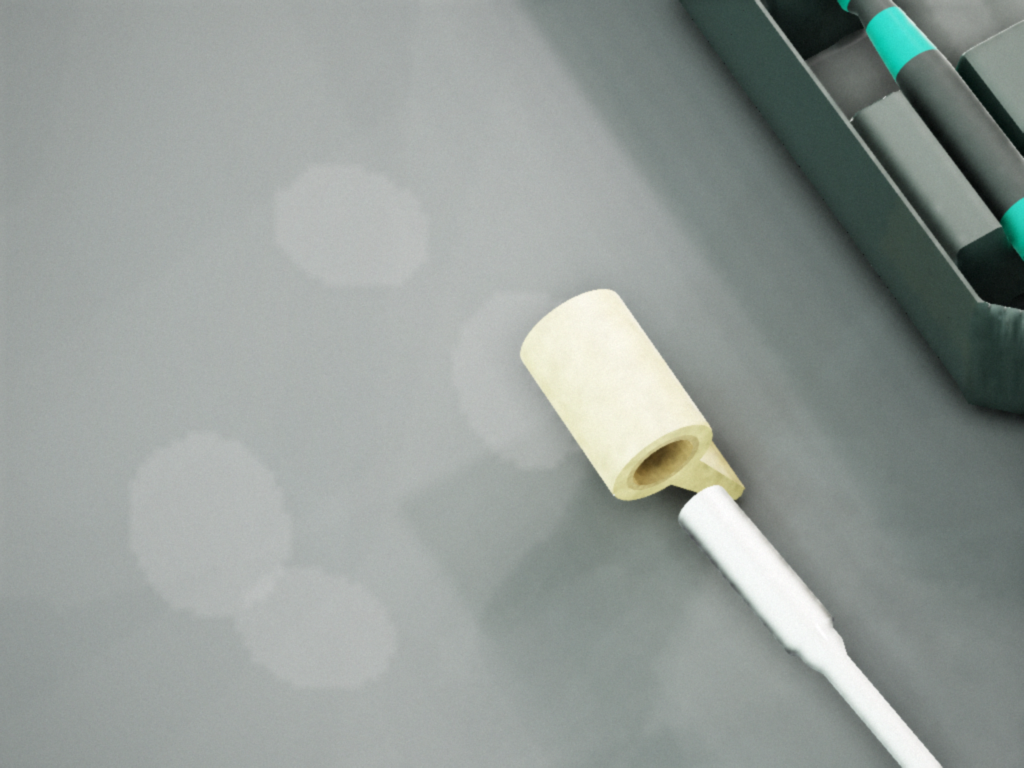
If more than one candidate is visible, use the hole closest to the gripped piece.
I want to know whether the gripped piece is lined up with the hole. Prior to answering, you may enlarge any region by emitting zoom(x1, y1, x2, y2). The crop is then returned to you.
zoom(550, 440, 830, 720)
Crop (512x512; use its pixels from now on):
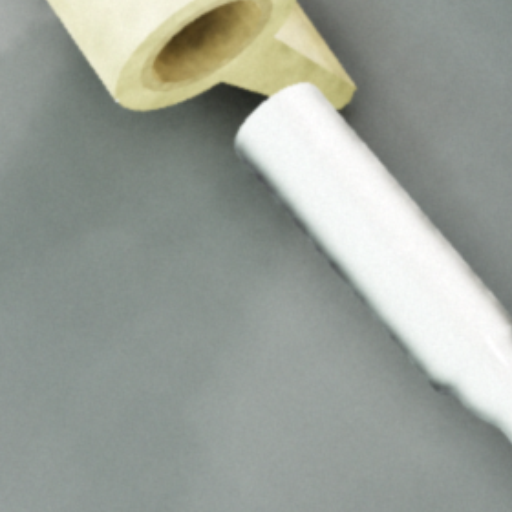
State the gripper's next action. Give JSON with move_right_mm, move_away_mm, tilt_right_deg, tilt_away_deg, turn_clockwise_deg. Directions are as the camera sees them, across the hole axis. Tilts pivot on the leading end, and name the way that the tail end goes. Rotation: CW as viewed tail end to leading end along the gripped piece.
{"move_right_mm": -1.2, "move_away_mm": -2.4, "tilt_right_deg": -5, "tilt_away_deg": 2, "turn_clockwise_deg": 0}
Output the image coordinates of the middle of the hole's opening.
(206, 41)
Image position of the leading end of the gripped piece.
(275, 119)
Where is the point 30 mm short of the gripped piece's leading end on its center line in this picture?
(463, 342)
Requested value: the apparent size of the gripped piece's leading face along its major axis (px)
103 px
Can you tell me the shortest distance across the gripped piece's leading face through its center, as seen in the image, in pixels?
43 px
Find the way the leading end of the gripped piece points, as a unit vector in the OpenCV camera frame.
[-0.57, -0.68, 0.46]
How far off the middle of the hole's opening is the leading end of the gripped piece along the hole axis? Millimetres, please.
10 mm
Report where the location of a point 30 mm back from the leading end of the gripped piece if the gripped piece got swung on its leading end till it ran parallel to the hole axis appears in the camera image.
(443, 362)
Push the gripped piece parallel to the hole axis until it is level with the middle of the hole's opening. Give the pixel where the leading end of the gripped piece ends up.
(222, 42)
